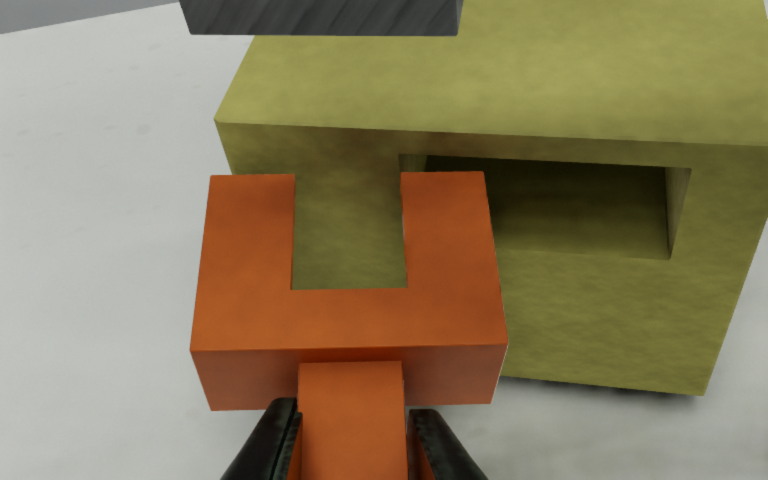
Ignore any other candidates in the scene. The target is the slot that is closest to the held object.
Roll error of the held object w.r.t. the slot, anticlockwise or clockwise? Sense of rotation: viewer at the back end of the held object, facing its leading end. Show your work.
Across its leading end, its midline runs from x=218, y=211 to x=477, y=207
Matched to the slot, that would run from x=222, y=222 to x=477, y=196
So it's rolled about 7° clockwise
Answer: Clockwise
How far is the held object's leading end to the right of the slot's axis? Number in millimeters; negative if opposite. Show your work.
Leading end at x=348, y=209, slot at x=537, y=208
Gap along the axis ≈ 7.9 mm
Pushed straight in, it lands at x=357, y=180
Its miss has a component of 181.9 px to the left
Scale that way ≈ 5.27 px/mm
Offset = 181.9 / 5.27 = 34.5 mm
Answer: -34.5
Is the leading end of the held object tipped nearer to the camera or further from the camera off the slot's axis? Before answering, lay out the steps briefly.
If it were straight, the held object would be seen about 48° from end-on
It's seen about 51° from end-on
Its back end leans 51 - 48 = 3° further from the camera, so its leading end points nearer to the camera
Answer: Nearer
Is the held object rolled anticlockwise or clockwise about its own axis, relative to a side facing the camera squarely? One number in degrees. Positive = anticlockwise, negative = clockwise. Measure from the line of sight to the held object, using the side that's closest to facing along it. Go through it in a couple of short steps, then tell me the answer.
Across its leading end, its midline runs from x=218, y=211 to x=477, y=207
Square to the camera, that would run from x=218, y=211 to x=476, y=207
So it's rolled about 0°
Answer: 0
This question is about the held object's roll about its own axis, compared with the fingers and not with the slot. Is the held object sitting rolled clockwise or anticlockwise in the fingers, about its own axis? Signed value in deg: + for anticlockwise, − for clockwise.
+1
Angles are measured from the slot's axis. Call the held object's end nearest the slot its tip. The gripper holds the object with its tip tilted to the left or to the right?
The tip is tilted to the left.
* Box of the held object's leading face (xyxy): [209, 170, 483, 245]
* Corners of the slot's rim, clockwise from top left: x=397, y=153, x=692, y=168, x=669, y=260, x=408, y=241
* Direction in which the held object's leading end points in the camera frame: [-0.04, -0.80, 0.60]
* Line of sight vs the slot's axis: 46 degrees
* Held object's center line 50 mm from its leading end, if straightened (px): x=275, y=454
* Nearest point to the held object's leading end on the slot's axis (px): x=534, y=239
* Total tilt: 14 degrees
